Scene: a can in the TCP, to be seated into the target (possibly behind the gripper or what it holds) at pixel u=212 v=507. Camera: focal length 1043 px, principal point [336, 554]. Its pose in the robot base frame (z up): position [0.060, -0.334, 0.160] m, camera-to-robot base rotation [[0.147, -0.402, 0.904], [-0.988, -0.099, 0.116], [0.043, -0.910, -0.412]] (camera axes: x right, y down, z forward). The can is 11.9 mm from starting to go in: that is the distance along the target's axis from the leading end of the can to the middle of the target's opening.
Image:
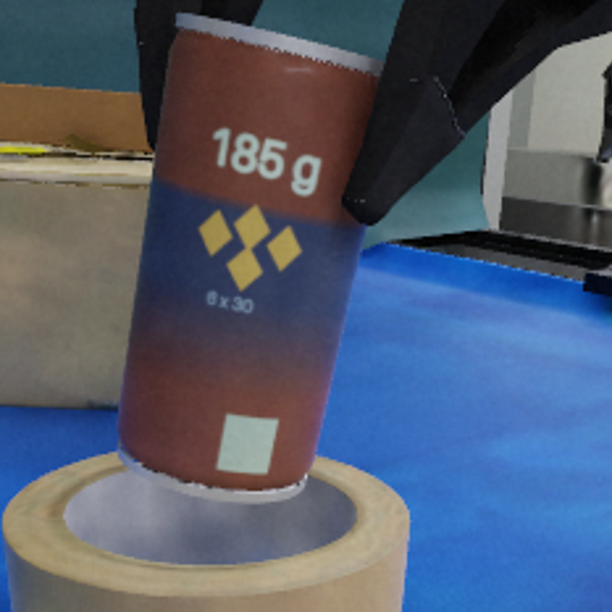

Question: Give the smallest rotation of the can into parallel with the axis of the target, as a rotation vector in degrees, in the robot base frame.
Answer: [-10, -2, 0]
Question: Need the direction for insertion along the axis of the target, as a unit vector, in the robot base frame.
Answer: [0.00, 0.00, -1.00]
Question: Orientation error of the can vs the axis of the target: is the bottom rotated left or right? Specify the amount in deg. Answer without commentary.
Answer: 10° left
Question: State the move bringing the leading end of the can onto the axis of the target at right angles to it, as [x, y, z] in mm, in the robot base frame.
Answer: [-1.2, -0.3, 0.0]
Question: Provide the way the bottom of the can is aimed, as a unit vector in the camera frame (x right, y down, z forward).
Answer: [-0.22, 0.89, 0.39]
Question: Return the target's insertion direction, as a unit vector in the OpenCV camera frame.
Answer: [-0.04, 0.91, 0.41]
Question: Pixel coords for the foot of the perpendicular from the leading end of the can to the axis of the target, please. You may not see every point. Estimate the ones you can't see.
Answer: [212, 465]
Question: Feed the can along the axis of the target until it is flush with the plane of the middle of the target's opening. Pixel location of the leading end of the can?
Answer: [212, 506]
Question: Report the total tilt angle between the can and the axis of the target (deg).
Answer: 10
